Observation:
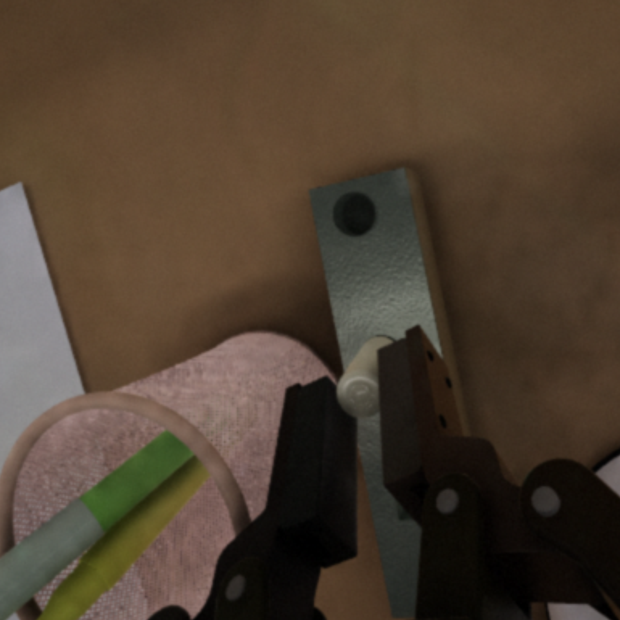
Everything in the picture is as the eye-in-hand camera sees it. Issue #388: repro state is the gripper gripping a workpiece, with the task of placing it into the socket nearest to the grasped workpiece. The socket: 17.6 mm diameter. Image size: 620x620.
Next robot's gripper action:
Tilt the workpiece's back end 4.8° left, pivoting on its leading end. Move the workpiece 1.4 mm left and 3.0 mm down in the image. Then push it straight in.
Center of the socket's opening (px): (382, 357)
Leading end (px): (380, 356)
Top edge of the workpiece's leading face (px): (380, 335)
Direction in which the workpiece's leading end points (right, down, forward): [0.14, -0.04, 0.99]
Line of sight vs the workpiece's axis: 19.0°
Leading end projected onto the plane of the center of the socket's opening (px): (386, 350)
